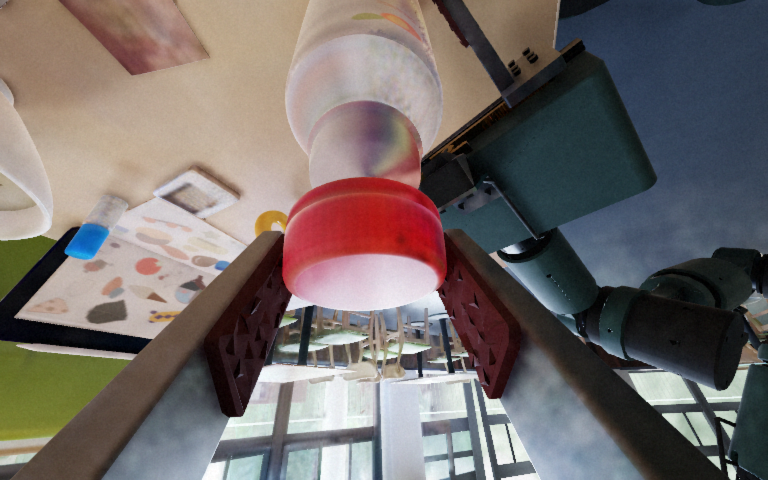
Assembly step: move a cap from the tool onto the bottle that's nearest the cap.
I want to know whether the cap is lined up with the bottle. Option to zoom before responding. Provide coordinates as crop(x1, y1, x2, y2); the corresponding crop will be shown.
crop(270, 110, 530, 370)
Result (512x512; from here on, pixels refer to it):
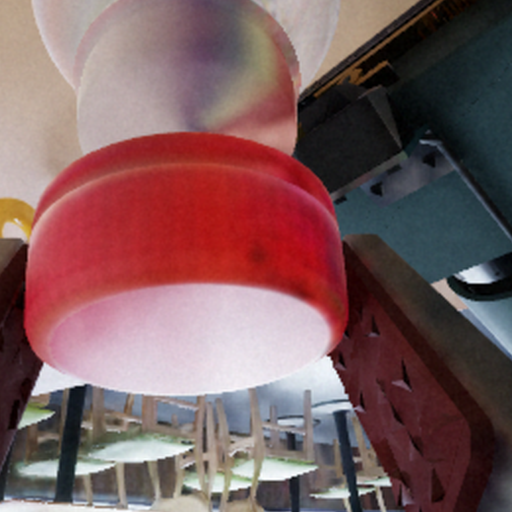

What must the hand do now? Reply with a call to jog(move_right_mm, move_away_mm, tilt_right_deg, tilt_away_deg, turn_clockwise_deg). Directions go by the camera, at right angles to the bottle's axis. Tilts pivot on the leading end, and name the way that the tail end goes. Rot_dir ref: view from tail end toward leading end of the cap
jog(0.1, 1.5, -1, 0, 0)

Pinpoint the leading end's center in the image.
(187, 236)

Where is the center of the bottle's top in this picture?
(188, 144)

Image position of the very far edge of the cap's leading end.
(187, 303)

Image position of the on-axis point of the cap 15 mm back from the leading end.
(190, 334)

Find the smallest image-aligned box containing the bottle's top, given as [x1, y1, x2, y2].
[75, 48, 298, 211]

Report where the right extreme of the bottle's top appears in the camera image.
(296, 146)

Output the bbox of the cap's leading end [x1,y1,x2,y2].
[35, 129, 333, 303]

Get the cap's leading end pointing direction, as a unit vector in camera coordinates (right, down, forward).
[-0.06, -0.84, 0.53]

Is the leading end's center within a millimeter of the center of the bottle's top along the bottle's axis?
no

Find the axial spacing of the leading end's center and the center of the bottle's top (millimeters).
19.5 mm

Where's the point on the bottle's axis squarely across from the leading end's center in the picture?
(188, 242)

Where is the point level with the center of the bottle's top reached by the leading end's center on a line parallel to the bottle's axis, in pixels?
(187, 138)

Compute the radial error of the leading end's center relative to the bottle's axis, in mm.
1.5 mm

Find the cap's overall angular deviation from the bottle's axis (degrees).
1°
